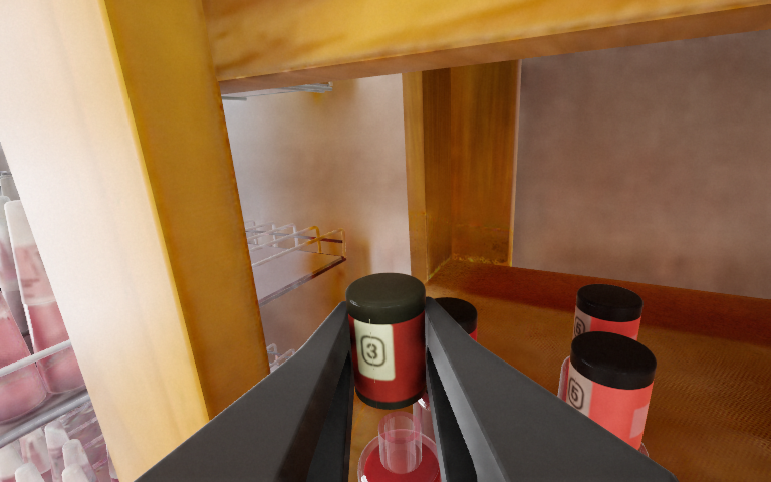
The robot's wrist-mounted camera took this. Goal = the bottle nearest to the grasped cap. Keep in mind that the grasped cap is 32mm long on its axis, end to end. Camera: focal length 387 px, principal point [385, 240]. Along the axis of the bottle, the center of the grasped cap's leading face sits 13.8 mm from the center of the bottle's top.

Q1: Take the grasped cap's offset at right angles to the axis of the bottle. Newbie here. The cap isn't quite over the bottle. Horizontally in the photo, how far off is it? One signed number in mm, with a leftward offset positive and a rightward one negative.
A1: +1.8 mm

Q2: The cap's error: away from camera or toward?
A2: Away from the camera.

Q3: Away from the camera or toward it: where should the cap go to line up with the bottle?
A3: Toward it

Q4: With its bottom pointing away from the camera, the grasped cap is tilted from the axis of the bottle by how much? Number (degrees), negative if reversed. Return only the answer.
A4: 0
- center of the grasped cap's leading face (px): [390, 383]
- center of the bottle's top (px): [399, 426]
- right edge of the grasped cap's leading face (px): [426, 381]
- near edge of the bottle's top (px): [400, 443]
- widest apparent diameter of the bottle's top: 43 px
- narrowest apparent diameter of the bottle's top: 32 px
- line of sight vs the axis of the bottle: 46 degrees
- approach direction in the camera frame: [0.05, 0.95, 0.31]
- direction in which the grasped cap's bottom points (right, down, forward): [0.05, 0.95, 0.31]
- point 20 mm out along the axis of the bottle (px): [396, 371]
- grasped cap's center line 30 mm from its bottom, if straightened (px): [385, 292]
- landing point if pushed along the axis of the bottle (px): [393, 420]
